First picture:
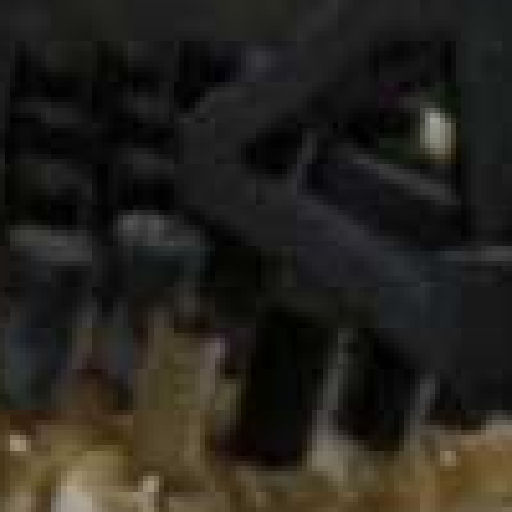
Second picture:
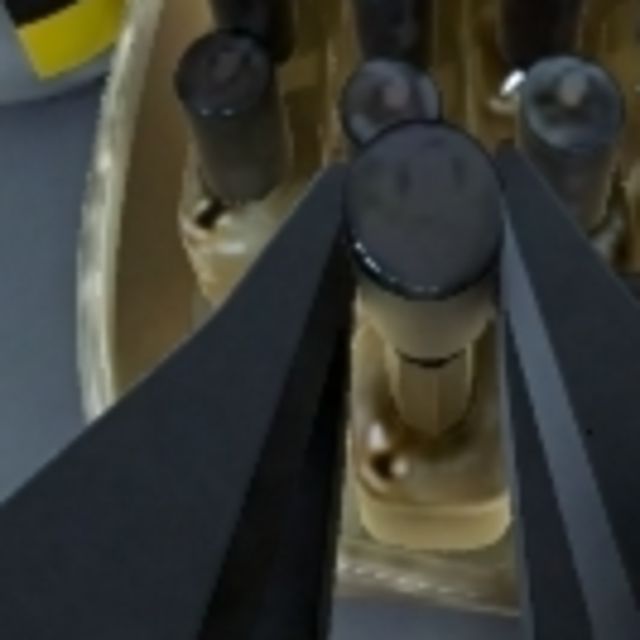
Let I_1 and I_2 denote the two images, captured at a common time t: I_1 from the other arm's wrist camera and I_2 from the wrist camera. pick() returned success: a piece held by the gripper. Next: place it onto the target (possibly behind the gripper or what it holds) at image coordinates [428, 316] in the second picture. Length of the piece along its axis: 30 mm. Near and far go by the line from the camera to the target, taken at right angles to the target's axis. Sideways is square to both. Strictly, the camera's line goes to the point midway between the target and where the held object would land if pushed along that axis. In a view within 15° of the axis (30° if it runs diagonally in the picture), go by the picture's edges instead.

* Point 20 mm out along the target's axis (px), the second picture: (425, 250)
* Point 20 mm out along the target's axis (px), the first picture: (214, 215)
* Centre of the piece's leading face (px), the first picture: (225, 228)
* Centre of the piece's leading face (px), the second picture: (427, 278)

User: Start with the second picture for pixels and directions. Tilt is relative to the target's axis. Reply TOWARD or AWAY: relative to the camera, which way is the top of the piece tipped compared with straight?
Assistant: TOWARD

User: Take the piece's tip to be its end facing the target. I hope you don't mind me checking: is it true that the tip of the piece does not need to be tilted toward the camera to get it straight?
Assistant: No
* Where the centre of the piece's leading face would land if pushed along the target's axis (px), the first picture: (200, 333)
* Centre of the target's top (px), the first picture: (188, 326)
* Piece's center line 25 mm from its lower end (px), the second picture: (424, 215)
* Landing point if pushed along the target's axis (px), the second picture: (430, 339)

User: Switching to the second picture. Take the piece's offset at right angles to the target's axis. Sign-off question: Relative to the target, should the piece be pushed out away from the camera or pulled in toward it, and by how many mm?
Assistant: Out away from the camera, 2.6 mm

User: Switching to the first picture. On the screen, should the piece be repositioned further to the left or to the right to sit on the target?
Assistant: It should be repositioned further to the left.

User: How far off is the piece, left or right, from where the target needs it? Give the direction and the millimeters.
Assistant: 2.2 mm right
